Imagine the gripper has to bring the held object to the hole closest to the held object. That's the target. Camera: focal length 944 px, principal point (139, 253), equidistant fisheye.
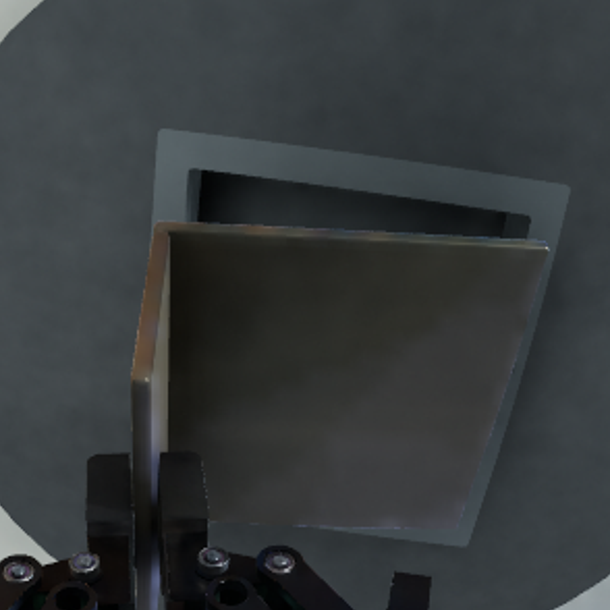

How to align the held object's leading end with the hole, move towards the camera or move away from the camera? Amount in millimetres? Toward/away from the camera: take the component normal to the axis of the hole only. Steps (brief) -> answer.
Leading end at (330, 394), hole at (333, 362)
Gap along the axis ≈ 27.7 mm
Pushed straight in, it lands at (334, 326)
Its miss has a component of 35.1 px towards the camera
Scale that way ≈ 3.83 px/mm
Offset = 35.1 / 3.83 = 9.2 mm
Answer: Away, 9.2 mm

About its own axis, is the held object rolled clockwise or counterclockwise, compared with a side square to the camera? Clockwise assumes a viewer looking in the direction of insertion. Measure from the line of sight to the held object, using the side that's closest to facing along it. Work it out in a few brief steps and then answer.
Across its leading end, its midline runs from (154, 385) to (498, 399)
Square to the camera, that would run from (157, 407) to (503, 377)
So it's rolled about 10° clockwise
Answer: Clockwise

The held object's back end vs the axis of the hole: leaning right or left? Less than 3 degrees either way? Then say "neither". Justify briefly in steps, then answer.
Leading end at (330, 394)
30 mm back along its center line: (338, 513)
If it were straight, that would be at (323, 488)
The difference has a component of 17.0 px right
At about 5.71 px/mm, that's 17.0 / 5.71 = 3.0 mm
Its back end leans asin(3.0 / 30) = 6° that way, so its leading end points left
Answer: Right

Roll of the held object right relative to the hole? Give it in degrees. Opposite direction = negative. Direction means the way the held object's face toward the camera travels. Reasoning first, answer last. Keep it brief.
Across its leading end, its midline runs from (154, 385) to (498, 399)
Matched to the hole, that would run from (154, 380) to (496, 404)
So it's rolled about 2° left
Answer: -2

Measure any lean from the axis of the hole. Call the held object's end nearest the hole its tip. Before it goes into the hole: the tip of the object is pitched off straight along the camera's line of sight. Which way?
Toward the lens
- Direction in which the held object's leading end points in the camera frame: [0.10, -0.59, 0.80]
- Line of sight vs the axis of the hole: 31 degrees
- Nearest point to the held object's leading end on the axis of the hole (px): (328, 431)
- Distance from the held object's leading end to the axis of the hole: 9.2 mm
